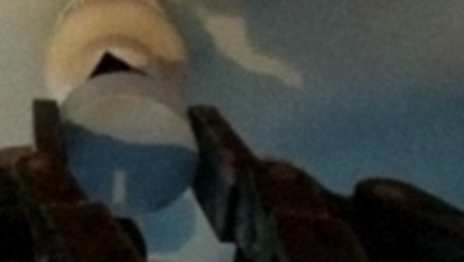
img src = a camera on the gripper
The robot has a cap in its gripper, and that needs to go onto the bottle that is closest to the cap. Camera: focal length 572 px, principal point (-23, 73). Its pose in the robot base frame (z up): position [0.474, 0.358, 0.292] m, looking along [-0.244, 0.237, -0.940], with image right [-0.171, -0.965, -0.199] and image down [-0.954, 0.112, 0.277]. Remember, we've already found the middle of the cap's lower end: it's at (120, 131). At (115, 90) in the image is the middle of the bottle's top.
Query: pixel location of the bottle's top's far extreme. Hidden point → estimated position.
(119, 131)

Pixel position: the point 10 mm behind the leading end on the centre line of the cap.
(122, 149)

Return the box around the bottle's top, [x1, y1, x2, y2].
[71, 47, 161, 131]

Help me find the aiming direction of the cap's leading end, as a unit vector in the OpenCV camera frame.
[0.16, -0.41, 0.90]

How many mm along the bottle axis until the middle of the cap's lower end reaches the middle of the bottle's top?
Unclear from this far: about 25 to 46 mm. A closer look would settle it.

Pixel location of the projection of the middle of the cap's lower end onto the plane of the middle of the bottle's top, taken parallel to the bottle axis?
(116, 96)

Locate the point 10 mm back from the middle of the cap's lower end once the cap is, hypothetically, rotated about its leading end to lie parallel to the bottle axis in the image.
(121, 145)

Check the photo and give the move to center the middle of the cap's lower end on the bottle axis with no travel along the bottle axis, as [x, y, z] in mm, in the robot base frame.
[2.4, 0.2, 0.0]

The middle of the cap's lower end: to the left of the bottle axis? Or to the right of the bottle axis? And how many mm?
0.3 mm right

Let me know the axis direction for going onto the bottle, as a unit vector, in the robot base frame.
[0.00, 0.00, -1.00]

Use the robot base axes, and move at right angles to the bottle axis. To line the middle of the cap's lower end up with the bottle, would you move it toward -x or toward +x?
+x

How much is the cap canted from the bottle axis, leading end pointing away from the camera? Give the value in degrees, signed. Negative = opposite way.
-8

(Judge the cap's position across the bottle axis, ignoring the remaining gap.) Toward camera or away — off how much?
2.4 mm away from the camera.
